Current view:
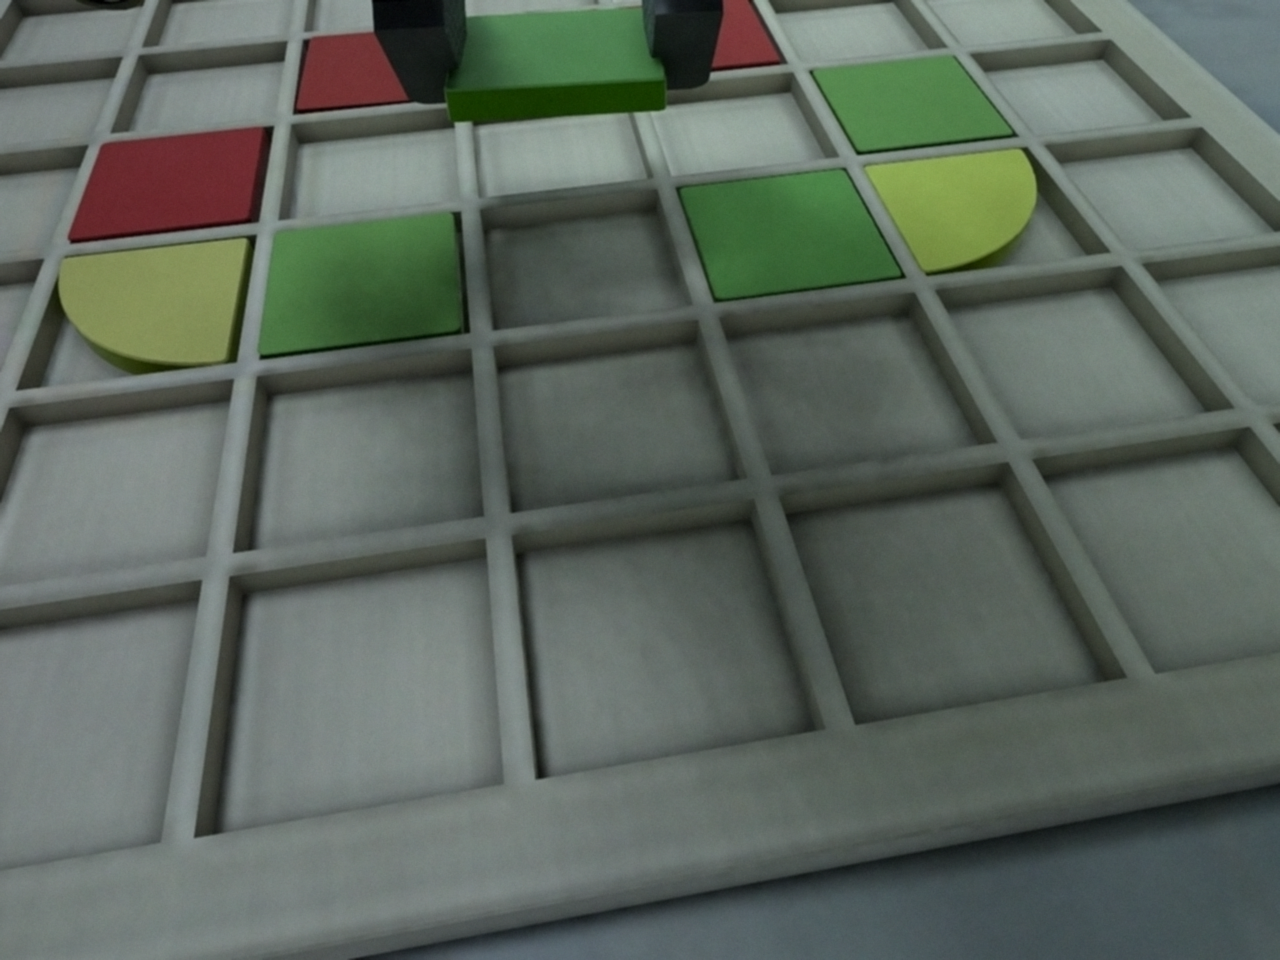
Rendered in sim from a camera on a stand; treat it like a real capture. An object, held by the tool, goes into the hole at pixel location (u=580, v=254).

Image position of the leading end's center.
[557, 75]

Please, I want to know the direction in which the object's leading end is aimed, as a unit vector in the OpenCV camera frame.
[0.03, 0.71, 0.70]

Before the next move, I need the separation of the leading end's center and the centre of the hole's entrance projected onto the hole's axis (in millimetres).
20

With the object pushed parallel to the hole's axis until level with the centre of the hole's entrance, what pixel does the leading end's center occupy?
[570, 210]

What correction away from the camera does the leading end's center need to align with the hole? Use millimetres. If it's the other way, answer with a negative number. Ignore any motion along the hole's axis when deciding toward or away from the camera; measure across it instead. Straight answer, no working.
-10

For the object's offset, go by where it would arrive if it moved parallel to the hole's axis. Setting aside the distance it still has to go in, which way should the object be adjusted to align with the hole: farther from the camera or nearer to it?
Nearer

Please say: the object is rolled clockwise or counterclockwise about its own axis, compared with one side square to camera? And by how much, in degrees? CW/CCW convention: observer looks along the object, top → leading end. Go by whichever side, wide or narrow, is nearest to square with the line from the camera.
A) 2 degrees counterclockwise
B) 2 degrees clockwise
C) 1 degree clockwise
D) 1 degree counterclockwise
B

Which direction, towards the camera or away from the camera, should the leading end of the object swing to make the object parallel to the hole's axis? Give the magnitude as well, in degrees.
7 degrees away

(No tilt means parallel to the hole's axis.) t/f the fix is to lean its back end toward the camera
true

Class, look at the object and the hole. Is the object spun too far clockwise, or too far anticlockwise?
clockwise
